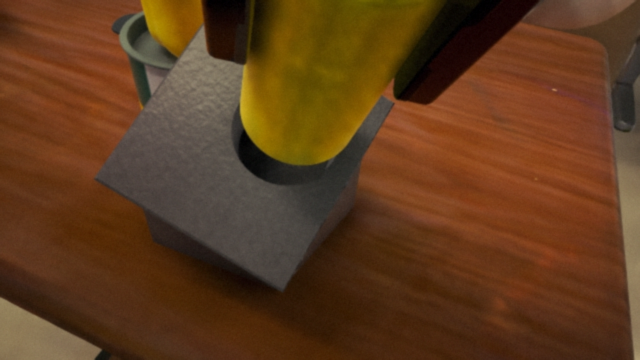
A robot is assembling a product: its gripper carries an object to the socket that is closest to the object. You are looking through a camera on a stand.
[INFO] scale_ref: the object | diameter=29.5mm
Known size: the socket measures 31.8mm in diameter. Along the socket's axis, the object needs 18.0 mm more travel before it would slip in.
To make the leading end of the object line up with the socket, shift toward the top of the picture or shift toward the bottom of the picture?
Down

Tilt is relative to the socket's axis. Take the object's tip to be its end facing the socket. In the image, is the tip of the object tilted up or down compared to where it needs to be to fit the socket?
down

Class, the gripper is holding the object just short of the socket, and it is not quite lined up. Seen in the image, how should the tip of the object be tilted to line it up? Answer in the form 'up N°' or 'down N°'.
up 10.8°

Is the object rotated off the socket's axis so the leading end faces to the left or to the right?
Left

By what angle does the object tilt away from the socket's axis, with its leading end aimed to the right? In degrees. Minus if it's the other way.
-6.4

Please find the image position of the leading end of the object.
(299, 110)

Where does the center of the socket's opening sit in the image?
(287, 130)

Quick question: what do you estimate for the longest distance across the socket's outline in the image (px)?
110 px

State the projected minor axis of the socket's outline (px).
106 px

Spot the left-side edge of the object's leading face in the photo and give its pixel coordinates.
(239, 105)

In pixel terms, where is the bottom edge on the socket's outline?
(286, 185)

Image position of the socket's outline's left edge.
(231, 129)

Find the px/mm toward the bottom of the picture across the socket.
3.4

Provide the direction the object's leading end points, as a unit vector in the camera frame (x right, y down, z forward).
[-0.21, 0.31, 0.93]

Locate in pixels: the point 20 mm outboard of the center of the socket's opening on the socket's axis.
(289, 111)

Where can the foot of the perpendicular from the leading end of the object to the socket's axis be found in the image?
(289, 114)

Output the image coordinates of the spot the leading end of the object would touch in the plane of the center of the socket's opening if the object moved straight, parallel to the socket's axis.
(295, 128)

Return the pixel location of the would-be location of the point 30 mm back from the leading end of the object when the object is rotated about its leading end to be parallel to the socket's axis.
(309, 65)

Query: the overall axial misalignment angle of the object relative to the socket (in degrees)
12.6 degrees
